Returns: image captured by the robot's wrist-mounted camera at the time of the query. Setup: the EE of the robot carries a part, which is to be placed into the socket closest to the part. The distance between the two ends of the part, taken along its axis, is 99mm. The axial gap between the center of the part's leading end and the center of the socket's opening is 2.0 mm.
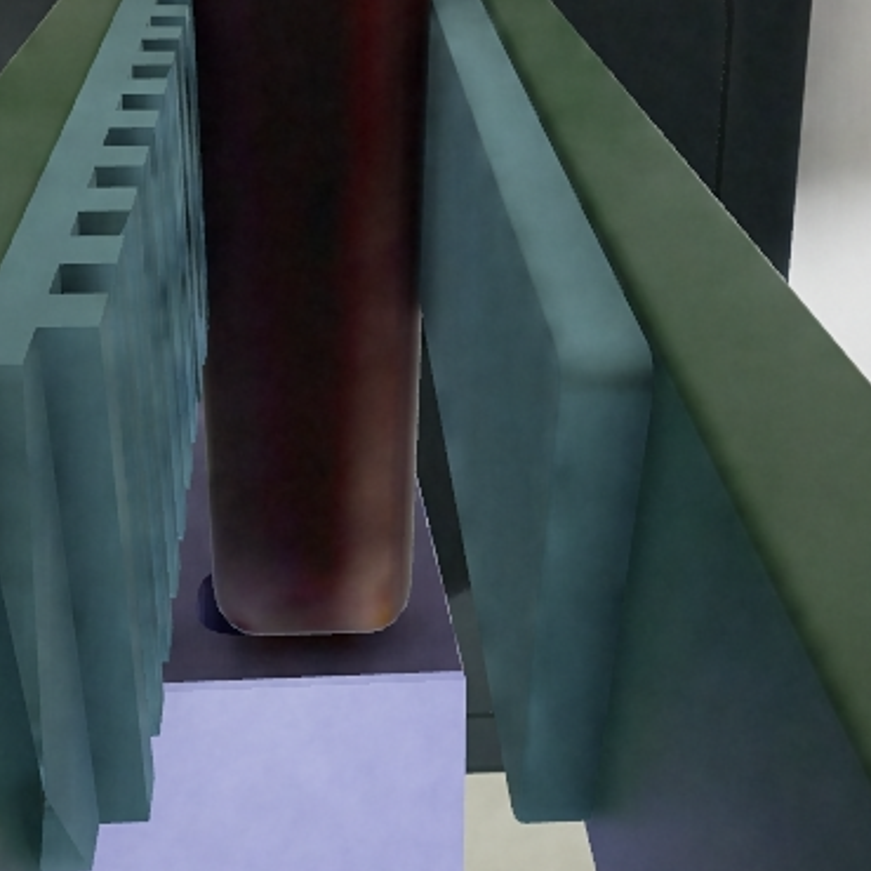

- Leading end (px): (313, 604)
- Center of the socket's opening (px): (294, 595)
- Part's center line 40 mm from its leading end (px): (310, 173)
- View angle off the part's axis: 44 deg
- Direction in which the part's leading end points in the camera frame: [-0.01, 0.91, 0.41]
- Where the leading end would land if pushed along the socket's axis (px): (314, 627)
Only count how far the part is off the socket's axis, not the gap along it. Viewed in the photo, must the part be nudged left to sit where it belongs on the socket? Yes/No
Yes
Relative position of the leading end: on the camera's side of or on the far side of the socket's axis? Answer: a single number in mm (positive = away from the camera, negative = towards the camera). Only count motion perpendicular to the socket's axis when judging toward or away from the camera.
-5
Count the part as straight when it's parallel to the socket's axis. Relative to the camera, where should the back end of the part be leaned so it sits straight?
Away from the camera
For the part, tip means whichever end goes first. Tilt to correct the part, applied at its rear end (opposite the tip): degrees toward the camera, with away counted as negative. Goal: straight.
-15°
